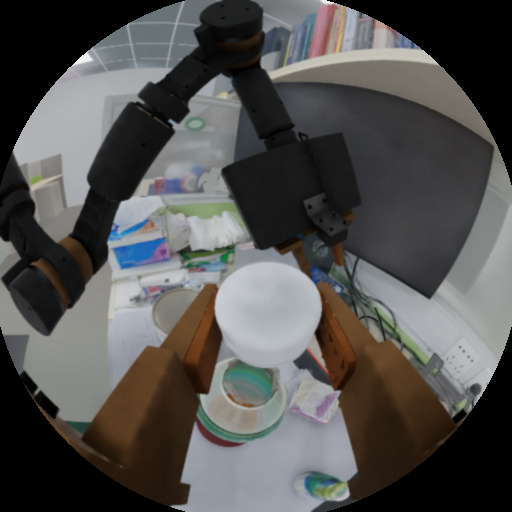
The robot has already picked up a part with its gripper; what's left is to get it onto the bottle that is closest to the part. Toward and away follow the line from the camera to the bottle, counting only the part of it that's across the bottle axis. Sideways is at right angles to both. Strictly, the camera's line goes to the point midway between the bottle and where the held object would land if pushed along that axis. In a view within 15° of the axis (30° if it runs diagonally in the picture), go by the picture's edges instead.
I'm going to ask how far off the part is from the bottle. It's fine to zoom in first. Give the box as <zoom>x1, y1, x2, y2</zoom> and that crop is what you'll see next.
<zoom>150, 230, 350, 430</zoom>
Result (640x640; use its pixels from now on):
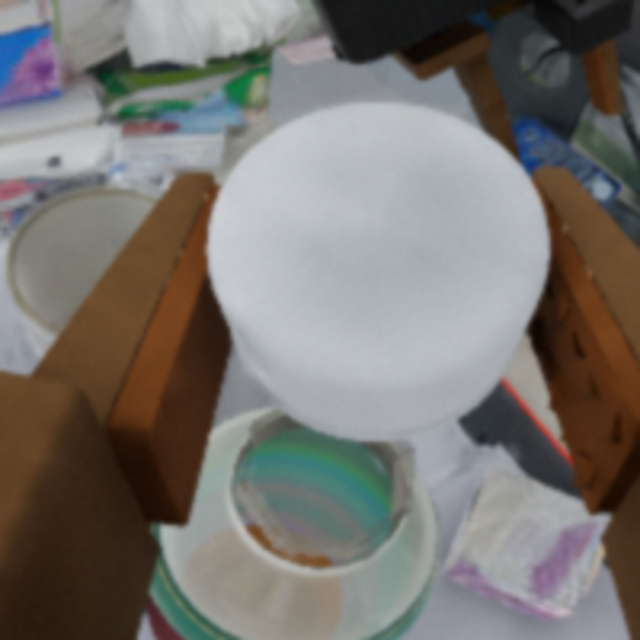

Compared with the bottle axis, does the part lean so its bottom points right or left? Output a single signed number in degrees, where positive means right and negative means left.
7

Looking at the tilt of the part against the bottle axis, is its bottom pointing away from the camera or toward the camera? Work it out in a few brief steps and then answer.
If it were straight, the part would be seen about 38° from end-on
It's seen about 25° from end-on
Its top leans 38 - 25 = 13° toward the camera, so its bottom points away from the camera
=> Away

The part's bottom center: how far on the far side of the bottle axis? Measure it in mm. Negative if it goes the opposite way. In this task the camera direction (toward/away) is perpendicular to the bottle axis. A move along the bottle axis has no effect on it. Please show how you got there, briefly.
Bottom at (376, 302), bottle at (330, 467)
Gap along the axis ≈ 29.7 mm
Pushed straight on, it lands at (331, 417)
Its miss has a component of 47.1 px away from the camera
Scale that way ≈ 6.27 px/mm
Offset = 47.1 / 6.27 = 7.5 mm
=> 7.5

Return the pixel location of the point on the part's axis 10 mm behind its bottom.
(378, 255)

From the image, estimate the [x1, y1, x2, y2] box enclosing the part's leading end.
[231, 187, 520, 442]

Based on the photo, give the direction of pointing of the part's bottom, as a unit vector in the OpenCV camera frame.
[0.04, 0.73, 0.68]

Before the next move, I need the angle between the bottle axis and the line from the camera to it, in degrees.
21
